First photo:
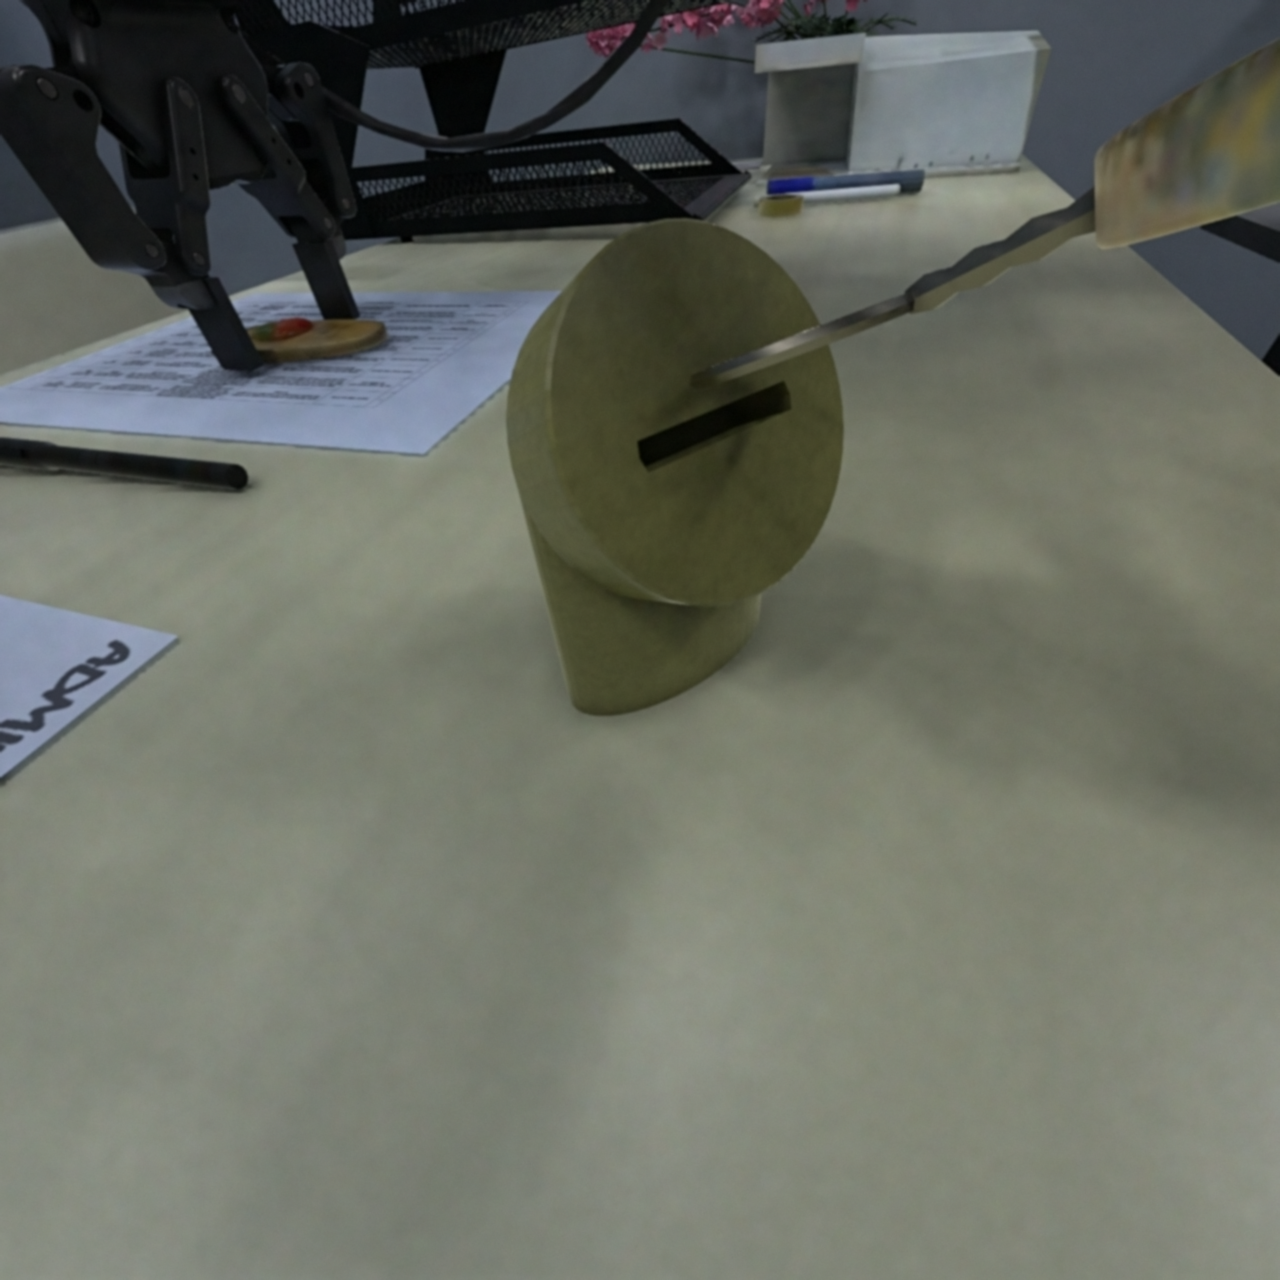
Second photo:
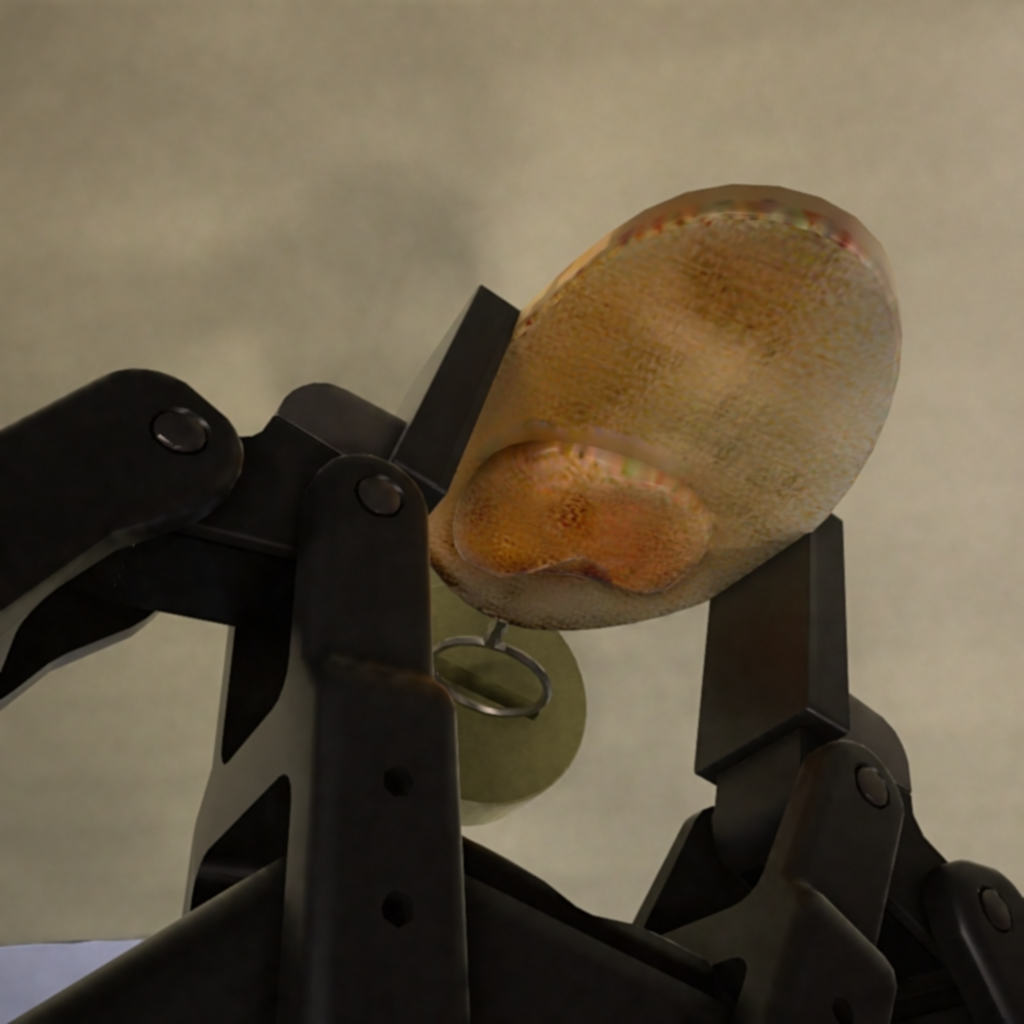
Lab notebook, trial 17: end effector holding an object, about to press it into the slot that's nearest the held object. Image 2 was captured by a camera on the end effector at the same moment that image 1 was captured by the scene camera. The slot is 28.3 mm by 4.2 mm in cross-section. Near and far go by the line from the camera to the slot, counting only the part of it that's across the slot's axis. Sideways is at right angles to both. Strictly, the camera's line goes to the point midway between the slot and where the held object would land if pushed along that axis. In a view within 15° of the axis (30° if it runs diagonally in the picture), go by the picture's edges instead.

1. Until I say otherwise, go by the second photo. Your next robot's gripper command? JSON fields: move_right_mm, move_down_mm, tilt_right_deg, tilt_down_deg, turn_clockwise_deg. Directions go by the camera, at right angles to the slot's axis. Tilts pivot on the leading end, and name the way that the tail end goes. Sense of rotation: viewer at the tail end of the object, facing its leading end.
{"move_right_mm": 4.4, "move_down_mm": -5.2, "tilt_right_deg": -3, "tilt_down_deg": 3, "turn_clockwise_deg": 0}
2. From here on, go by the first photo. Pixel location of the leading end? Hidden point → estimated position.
[727, 368]
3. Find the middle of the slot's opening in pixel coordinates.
[720, 423]
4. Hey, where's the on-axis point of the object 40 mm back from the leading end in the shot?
[1066, 246]
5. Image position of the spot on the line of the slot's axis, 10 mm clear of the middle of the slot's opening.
[770, 406]
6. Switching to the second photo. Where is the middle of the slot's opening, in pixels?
[481, 686]
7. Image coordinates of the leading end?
[463, 703]
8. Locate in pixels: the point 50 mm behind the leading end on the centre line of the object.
[575, 588]
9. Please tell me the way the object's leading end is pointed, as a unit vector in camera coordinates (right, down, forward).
[-0.42, 0.54, 0.73]
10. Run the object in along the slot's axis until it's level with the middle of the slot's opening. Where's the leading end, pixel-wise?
[460, 706]
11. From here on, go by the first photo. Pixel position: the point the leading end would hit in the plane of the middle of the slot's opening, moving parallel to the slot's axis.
[719, 371]
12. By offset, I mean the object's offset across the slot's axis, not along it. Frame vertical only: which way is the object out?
Toward the top
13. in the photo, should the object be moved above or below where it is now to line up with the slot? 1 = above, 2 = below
2
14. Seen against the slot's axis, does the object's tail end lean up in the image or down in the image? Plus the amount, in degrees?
down, 3 degrees
